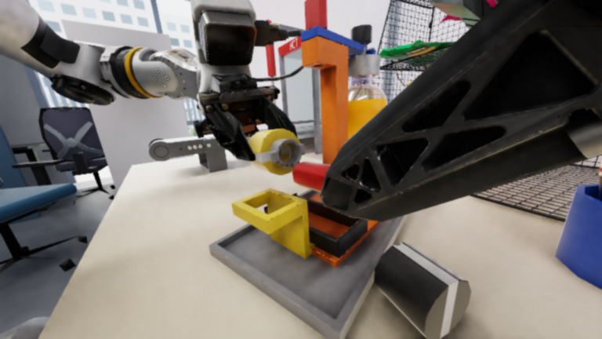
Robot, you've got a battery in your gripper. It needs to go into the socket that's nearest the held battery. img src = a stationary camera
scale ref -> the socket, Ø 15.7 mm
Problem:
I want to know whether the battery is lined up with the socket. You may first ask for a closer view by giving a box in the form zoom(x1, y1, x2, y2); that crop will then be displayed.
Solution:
zoom(250, 120, 350, 220)
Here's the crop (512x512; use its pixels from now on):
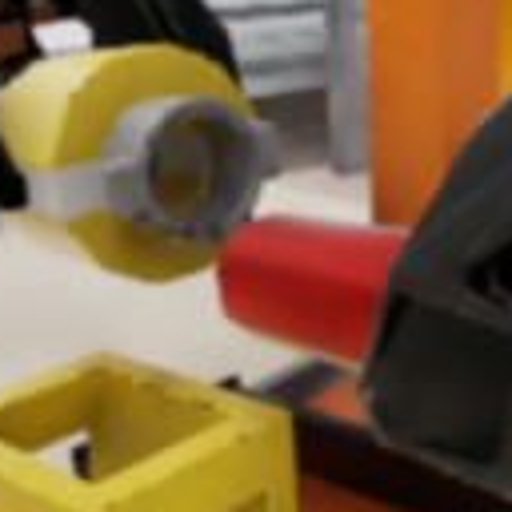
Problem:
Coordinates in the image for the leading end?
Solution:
x=264, y=274
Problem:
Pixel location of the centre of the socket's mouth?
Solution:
x=204, y=170
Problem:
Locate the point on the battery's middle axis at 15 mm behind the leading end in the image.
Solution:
x=341, y=292
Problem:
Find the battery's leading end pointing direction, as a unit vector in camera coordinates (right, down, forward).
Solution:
[-0.55, -0.11, 0.83]
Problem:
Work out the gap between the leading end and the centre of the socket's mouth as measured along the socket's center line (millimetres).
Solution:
21.5 mm
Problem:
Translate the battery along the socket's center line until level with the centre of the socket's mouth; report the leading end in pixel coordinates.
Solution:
x=180, y=252
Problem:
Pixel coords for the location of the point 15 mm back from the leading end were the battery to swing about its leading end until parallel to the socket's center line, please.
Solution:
x=340, y=294
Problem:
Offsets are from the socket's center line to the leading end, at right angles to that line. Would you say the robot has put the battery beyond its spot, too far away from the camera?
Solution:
No
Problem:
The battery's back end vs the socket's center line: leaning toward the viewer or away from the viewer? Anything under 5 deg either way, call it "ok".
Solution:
ok
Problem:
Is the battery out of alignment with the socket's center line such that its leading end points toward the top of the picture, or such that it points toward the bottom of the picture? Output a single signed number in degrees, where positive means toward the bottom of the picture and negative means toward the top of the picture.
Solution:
1
